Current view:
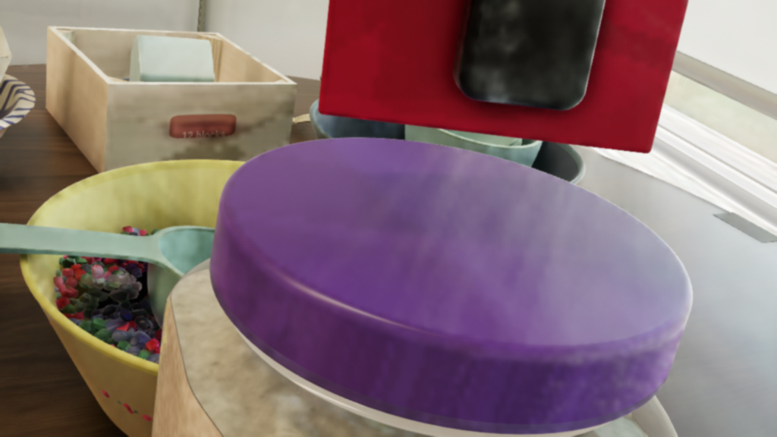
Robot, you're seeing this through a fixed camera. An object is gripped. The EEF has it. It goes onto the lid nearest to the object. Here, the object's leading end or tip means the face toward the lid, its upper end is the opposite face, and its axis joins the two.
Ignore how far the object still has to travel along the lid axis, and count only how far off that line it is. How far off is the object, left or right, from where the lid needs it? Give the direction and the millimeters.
1.5 mm left
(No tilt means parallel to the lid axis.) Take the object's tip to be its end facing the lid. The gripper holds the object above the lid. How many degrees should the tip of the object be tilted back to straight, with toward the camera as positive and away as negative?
-3°
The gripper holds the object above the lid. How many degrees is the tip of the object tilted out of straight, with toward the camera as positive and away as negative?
+3°
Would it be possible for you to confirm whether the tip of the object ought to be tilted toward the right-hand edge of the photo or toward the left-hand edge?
It ought to be tilted toward the left-hand edge.
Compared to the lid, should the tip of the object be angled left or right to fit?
Left.
